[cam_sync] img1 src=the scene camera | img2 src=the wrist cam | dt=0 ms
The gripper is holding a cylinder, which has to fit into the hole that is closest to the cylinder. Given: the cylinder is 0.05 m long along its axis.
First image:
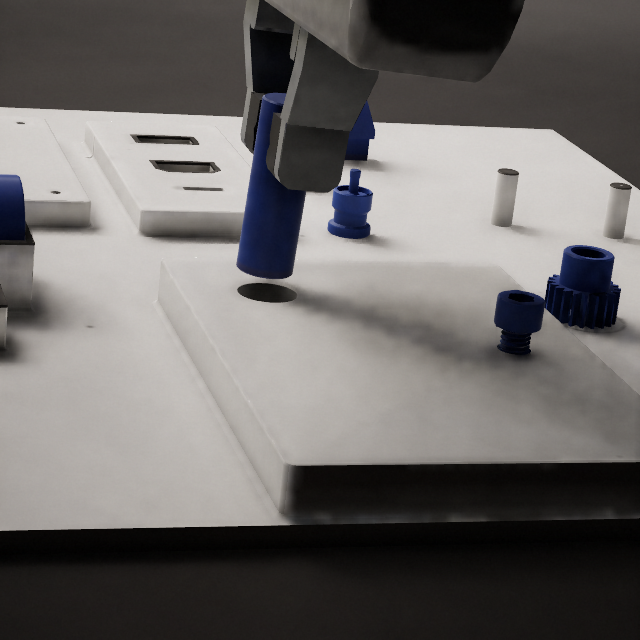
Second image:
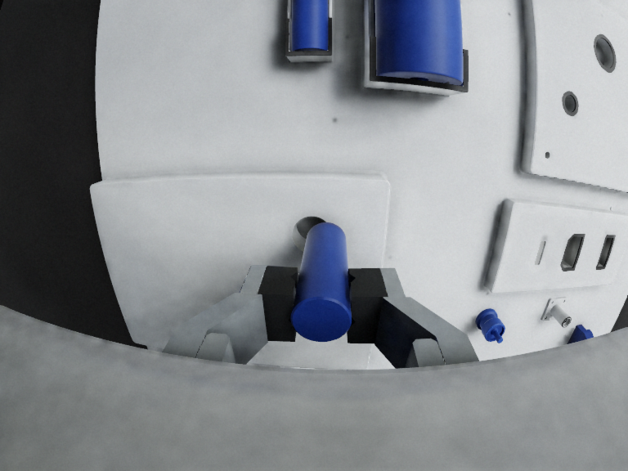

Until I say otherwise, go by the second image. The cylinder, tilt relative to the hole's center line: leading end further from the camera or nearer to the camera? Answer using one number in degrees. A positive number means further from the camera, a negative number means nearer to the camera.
-3.4
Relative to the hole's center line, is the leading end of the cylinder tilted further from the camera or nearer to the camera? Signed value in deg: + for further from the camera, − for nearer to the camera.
-3.4
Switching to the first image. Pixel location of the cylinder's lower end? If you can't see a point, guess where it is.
(264, 270)
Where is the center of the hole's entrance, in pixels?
(267, 292)
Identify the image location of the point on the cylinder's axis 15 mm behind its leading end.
(272, 220)
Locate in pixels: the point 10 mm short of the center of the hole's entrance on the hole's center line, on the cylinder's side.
(270, 258)
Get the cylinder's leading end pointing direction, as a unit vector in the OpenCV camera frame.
[-0.16, 0.94, 0.30]
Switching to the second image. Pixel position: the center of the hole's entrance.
(312, 235)
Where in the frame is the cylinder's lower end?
(326, 240)
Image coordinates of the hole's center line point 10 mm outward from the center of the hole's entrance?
(310, 244)
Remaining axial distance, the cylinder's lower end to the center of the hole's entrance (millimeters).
4 mm
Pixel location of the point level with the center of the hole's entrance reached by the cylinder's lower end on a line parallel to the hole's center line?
(326, 236)
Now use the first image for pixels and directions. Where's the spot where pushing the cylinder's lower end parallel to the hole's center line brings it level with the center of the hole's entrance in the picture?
(262, 285)
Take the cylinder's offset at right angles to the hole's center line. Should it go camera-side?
Yes.
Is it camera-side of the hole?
No.
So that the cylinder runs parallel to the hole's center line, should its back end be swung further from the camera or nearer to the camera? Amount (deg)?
1.0° nearer
